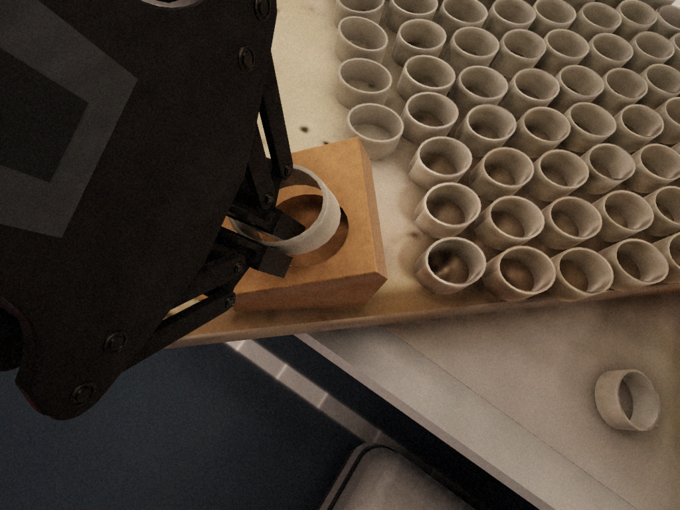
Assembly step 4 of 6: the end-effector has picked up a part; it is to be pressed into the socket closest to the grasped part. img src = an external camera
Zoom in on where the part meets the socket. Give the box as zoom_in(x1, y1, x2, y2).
zoom_in(210, 150, 370, 310)
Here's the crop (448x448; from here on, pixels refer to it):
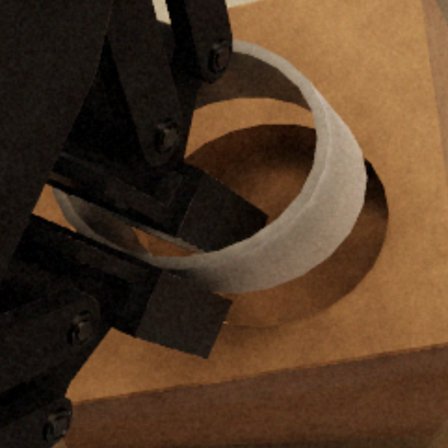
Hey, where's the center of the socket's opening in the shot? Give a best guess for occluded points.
(264, 223)
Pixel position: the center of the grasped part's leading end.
(238, 189)
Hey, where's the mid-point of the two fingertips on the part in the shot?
(189, 268)
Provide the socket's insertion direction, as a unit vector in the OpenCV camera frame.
[0.27, 0.16, 0.95]
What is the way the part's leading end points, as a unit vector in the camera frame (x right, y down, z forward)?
[0.24, 0.16, 0.96]
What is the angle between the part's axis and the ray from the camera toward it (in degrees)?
25°
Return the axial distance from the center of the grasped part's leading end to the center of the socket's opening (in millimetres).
8.9 mm
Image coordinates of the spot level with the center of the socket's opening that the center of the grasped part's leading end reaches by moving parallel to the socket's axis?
(263, 205)
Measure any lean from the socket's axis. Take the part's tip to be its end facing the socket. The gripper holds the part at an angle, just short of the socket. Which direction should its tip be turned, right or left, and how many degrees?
Right, 2 degrees
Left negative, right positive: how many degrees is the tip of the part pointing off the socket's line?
-2°
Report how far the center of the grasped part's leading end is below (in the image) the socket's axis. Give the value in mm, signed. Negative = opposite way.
-2.6
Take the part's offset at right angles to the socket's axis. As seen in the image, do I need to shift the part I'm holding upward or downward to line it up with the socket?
downward
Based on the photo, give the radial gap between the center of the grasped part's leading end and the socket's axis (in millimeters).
2.6 mm
